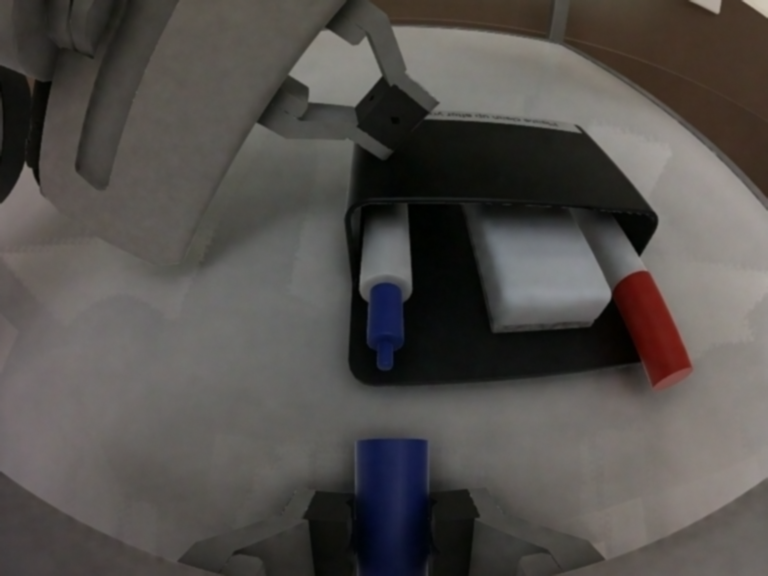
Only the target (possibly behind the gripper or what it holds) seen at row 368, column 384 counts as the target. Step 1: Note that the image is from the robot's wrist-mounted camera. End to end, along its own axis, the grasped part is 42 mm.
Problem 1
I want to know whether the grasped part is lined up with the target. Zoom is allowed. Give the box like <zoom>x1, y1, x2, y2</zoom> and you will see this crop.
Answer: <zoom>300, 326, 550, 576</zoom>
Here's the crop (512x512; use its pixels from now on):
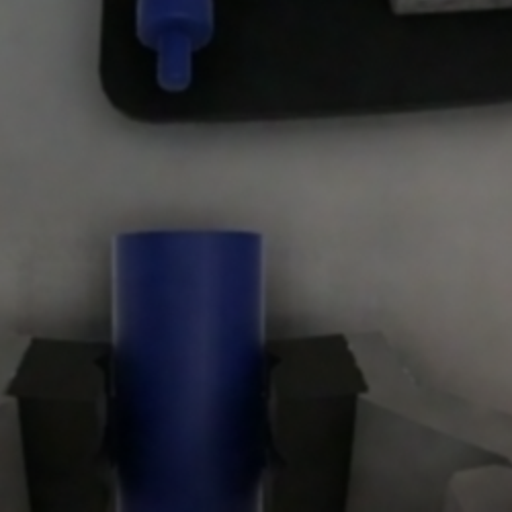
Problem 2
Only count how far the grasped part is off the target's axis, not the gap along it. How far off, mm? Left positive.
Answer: -2 mm
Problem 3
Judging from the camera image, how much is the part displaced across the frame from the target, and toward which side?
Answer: 2 mm toward the right
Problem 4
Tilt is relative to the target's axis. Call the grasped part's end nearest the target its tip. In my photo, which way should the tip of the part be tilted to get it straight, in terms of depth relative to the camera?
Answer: Away from the camera
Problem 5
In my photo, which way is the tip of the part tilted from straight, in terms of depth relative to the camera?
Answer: Toward the camera
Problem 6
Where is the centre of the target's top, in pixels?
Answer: [174, 86]
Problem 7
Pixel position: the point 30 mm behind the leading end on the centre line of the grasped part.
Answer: [189, 467]
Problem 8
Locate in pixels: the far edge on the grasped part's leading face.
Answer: [187, 244]
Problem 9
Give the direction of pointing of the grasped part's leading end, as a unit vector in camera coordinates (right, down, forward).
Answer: [0.00, -0.86, 0.52]
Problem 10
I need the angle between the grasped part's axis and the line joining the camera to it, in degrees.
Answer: 84°
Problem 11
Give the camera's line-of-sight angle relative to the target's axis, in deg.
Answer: 64°
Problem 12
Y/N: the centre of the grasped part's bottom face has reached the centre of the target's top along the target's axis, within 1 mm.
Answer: no
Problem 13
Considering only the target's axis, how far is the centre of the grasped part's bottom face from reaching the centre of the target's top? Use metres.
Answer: 0.022 m
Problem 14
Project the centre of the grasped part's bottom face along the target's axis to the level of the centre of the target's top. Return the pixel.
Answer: [186, 86]
